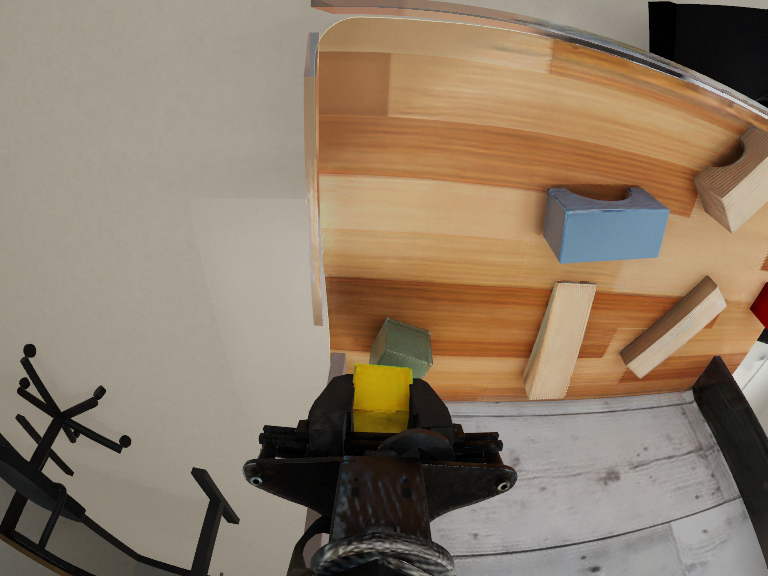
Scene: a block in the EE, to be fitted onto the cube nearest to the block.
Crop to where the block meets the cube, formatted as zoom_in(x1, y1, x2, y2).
zoom_in(270, 270, 500, 500)
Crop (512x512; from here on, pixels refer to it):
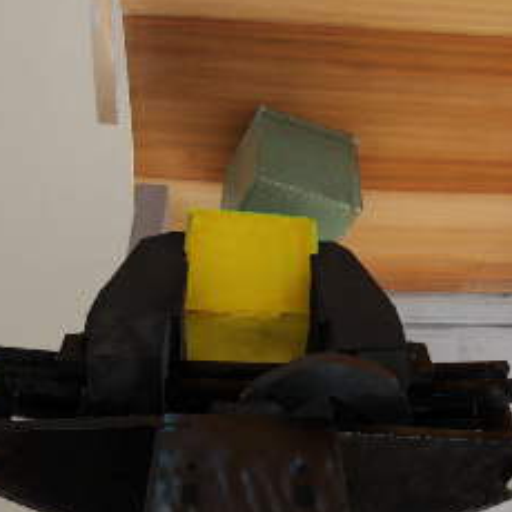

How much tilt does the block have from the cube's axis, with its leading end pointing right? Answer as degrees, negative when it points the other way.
-1

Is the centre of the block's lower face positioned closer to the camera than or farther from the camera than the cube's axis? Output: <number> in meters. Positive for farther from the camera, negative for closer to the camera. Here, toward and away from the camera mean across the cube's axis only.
-0.016

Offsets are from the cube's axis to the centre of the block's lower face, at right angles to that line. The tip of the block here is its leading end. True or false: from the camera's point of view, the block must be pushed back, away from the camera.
True

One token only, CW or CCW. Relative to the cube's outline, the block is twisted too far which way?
CCW

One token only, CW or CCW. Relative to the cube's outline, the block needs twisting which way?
CW

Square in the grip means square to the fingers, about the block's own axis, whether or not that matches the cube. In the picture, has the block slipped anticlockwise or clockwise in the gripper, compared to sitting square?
clockwise

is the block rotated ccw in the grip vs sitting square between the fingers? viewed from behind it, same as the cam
no

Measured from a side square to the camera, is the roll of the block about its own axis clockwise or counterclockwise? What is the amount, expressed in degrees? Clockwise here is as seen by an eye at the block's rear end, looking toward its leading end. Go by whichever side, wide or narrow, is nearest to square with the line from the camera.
clockwise, 6°
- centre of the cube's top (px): x=288, y=230
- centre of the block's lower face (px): x=245, y=251
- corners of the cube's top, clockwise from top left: x=256, y=177, x=365, y=210, x=316, y=276, x=214, y=247
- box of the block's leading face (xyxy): [179, 203, 317, 292]
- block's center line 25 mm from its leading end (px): x=244, y=339
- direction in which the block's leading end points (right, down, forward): [0.01, -0.59, 0.81]
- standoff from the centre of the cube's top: 0.022 m
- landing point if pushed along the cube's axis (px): x=248, y=186
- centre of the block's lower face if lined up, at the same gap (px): x=288, y=294
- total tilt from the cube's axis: 1°
